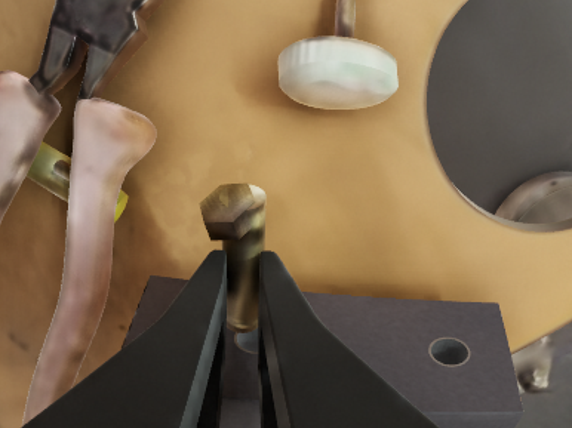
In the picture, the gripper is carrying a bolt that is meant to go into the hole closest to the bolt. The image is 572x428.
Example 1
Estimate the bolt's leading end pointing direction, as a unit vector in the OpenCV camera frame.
[0.00, 0.81, 0.59]
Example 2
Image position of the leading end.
(242,322)
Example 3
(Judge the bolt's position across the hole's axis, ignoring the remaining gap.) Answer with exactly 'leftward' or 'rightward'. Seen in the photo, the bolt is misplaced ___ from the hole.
leftward
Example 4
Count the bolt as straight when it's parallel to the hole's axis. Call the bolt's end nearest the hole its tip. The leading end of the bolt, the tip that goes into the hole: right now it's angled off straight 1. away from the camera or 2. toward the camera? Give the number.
1
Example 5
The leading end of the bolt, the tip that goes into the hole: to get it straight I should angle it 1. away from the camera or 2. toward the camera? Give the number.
2
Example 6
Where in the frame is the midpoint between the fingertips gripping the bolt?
(243,273)
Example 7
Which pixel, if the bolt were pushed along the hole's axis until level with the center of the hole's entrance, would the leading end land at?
(242,345)
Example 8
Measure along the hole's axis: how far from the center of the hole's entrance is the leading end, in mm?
9 mm
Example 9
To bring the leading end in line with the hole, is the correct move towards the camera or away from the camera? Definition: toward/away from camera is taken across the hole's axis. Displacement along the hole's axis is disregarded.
Away
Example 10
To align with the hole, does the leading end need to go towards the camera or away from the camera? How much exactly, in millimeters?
Away, 2 mm
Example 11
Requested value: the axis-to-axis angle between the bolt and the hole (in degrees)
4°
